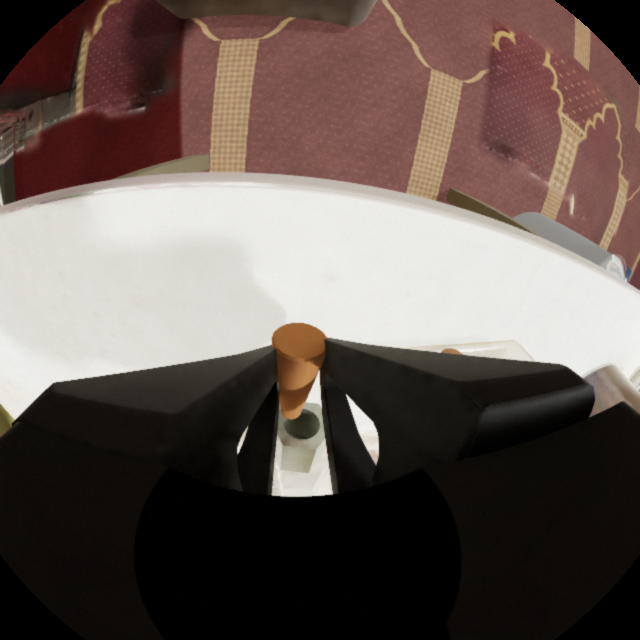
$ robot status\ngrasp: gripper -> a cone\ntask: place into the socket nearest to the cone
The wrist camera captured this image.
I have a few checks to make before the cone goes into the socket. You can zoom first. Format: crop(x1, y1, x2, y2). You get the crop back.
crop(190, 270, 350, 430)
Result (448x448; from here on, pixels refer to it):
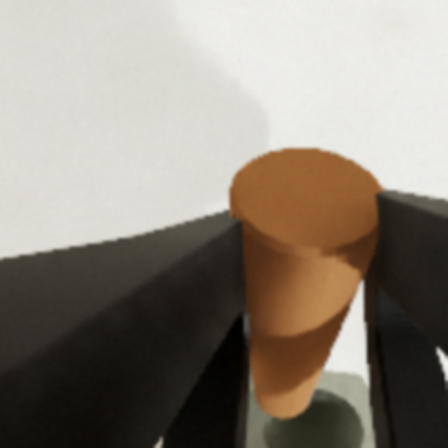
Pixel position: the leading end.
x=281, y=400
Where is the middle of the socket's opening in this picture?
x=313, y=429
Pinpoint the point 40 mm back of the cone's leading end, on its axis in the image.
x=310, y=193
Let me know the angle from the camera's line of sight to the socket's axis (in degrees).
31°
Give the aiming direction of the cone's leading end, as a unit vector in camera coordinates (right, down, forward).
[-0.15, 0.79, 0.60]
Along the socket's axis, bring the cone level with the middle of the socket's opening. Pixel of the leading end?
x=279, y=422
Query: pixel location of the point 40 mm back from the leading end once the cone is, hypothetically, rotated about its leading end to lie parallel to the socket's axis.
x=308, y=194
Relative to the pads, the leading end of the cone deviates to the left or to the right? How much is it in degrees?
Left, 5°
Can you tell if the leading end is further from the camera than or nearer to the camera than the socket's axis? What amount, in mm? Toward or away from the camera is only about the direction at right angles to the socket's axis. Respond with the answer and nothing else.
Further, 0.3 mm
